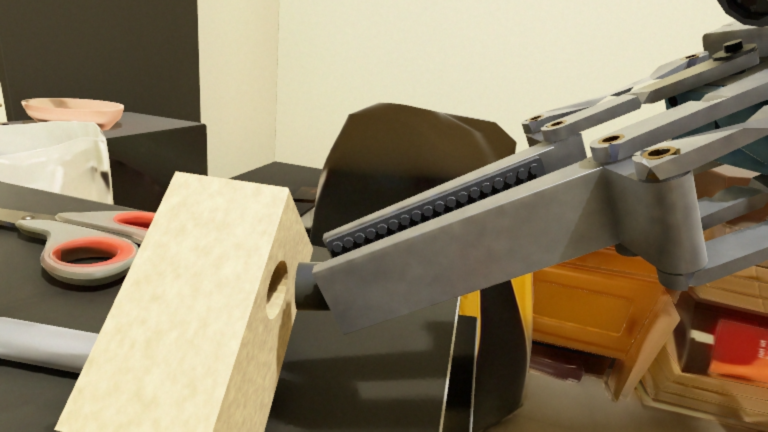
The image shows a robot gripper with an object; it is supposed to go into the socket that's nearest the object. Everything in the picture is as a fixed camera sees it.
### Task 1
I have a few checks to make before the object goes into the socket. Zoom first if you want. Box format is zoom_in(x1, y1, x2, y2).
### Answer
zoom_in(220, 180, 360, 320)
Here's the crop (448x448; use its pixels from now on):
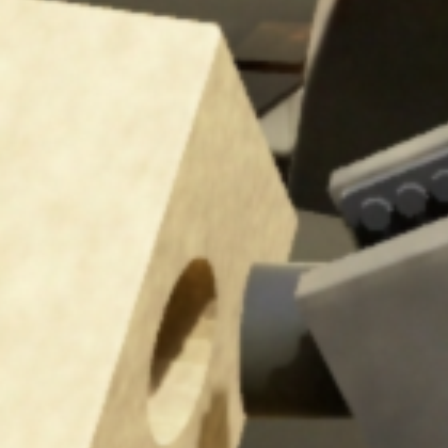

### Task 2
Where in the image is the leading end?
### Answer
(252, 339)

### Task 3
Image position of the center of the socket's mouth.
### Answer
(184, 350)

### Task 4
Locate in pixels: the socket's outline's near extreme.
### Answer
(154, 345)

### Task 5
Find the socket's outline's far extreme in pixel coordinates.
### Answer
(210, 353)

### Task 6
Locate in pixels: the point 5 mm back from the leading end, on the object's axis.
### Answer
(304, 340)

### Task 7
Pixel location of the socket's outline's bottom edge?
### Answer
(164, 445)

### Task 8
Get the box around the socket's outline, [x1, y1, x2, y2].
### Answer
[147, 256, 216, 445]

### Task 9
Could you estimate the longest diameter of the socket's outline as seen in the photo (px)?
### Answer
192 px

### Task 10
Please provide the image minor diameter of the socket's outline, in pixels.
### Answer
57 px

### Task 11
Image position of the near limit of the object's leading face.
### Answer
(239, 335)

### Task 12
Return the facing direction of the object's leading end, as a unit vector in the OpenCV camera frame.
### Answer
[-1.00, -0.02, -0.03]

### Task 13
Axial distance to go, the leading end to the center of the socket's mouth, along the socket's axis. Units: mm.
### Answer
5.8 mm

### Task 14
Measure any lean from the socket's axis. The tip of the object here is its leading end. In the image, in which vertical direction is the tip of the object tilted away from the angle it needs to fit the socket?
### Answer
Down

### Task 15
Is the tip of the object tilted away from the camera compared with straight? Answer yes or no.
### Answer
no

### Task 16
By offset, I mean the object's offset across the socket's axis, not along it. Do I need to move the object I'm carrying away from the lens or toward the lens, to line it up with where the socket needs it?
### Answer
I need to move it toward the lens.

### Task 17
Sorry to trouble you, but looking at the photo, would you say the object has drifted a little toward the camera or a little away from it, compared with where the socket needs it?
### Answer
away

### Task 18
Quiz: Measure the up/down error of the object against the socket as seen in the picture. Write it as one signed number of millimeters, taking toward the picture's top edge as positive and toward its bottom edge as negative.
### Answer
+2.0 mm

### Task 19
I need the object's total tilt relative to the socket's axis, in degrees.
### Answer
10.1°
